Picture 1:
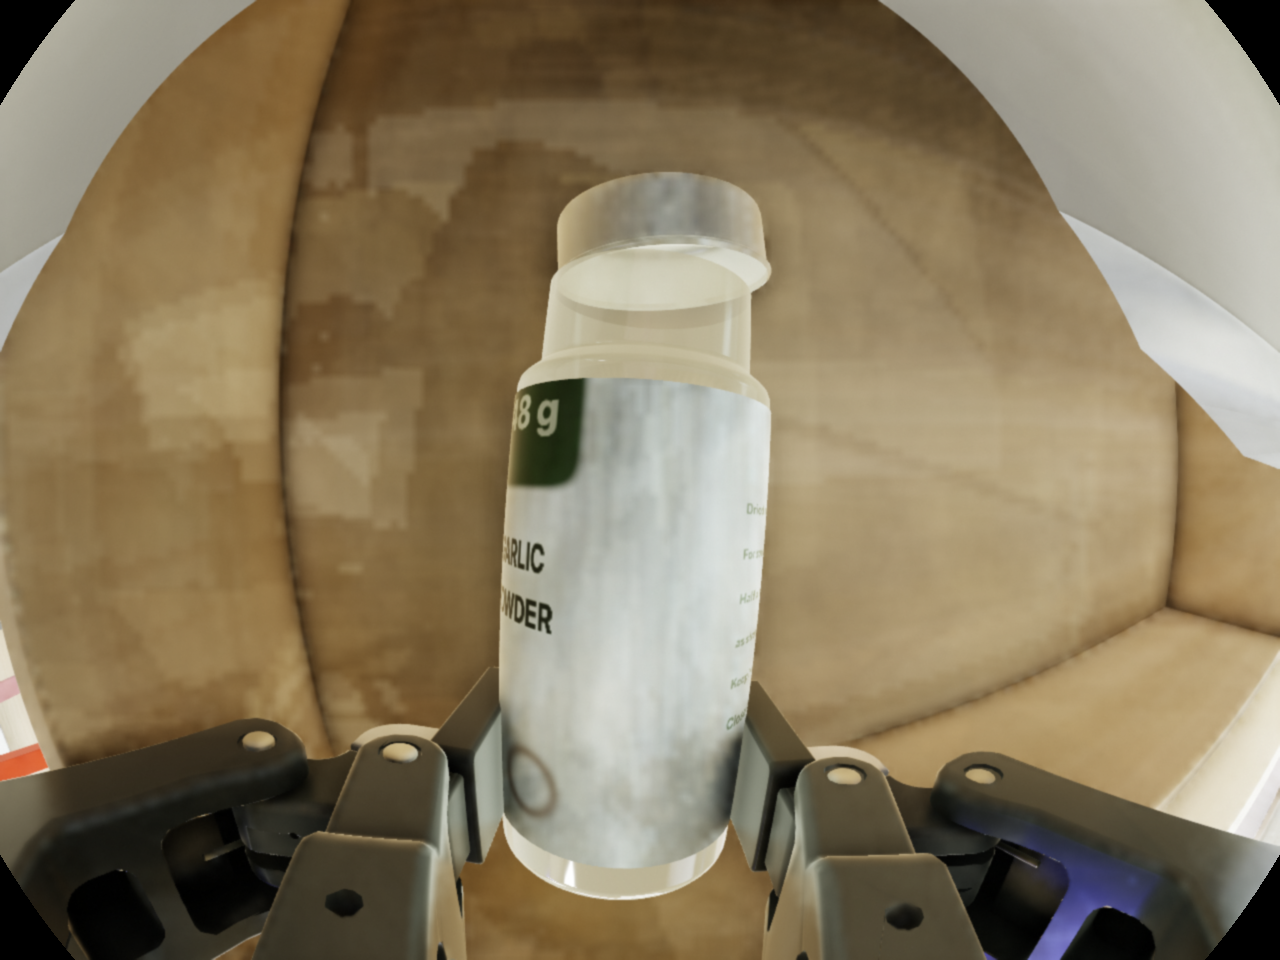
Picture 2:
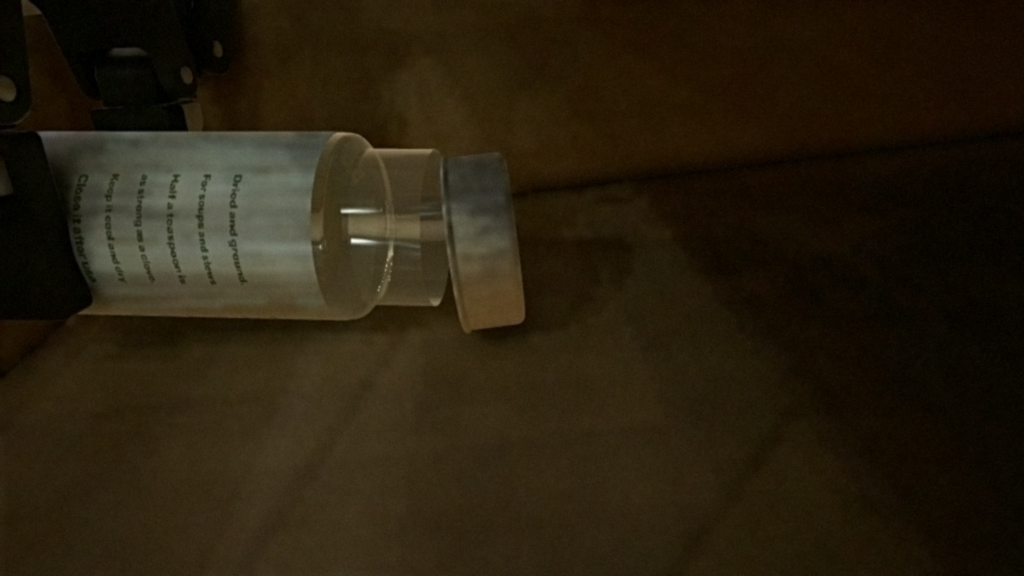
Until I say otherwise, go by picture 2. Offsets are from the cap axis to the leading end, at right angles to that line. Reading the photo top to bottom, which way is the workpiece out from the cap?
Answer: Toward the top

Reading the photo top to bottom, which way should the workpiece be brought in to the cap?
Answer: Toward the bottom

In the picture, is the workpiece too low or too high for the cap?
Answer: It's too high in the picture.

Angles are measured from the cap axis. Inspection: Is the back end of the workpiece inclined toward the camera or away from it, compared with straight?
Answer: The back end is inclined 5° away from the camera.

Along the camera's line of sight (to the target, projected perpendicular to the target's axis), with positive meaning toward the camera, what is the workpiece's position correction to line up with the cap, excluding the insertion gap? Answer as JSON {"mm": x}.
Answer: {"mm": 1.6}

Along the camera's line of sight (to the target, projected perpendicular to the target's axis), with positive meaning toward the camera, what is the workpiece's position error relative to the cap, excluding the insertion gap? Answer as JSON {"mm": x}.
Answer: {"mm": -1.6}

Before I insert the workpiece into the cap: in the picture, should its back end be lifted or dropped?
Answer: Dropped

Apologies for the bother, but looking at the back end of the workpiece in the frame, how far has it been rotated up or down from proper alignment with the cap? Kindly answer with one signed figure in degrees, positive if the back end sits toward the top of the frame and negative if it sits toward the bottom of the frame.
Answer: +8°

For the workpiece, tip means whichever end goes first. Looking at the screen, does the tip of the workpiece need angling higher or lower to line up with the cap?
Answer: Higher
